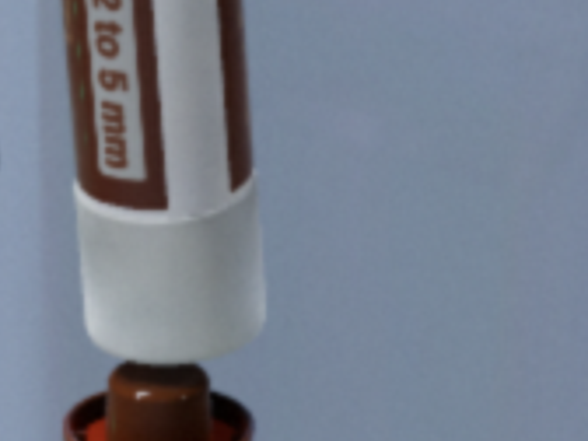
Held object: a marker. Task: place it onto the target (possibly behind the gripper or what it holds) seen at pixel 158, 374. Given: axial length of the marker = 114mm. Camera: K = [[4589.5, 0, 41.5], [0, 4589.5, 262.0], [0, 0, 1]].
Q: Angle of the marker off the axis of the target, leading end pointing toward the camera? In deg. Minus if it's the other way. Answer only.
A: -4
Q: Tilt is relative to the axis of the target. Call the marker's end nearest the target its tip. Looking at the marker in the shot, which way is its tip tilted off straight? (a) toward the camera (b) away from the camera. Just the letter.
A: b
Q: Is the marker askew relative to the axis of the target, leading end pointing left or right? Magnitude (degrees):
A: right, 4°
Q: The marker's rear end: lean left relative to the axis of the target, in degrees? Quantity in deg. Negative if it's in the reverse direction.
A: +4
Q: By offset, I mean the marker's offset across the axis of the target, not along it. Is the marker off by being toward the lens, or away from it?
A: Away from the lens, 6 mm.
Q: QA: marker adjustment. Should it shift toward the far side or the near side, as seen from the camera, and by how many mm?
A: Near side, 6 mm
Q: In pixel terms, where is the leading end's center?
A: [176, 322]
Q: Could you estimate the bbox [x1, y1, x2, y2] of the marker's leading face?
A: [86, 280, 266, 366]
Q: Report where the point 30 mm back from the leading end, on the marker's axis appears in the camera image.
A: [155, 47]
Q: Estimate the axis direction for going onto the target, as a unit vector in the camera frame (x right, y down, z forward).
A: [0.01, 0.92, 0.40]
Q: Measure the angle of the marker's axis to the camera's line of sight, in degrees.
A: 62°
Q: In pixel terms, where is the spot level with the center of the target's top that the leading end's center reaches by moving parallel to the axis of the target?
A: [176, 349]
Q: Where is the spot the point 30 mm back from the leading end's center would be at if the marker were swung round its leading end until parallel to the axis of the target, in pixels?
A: [176, 38]
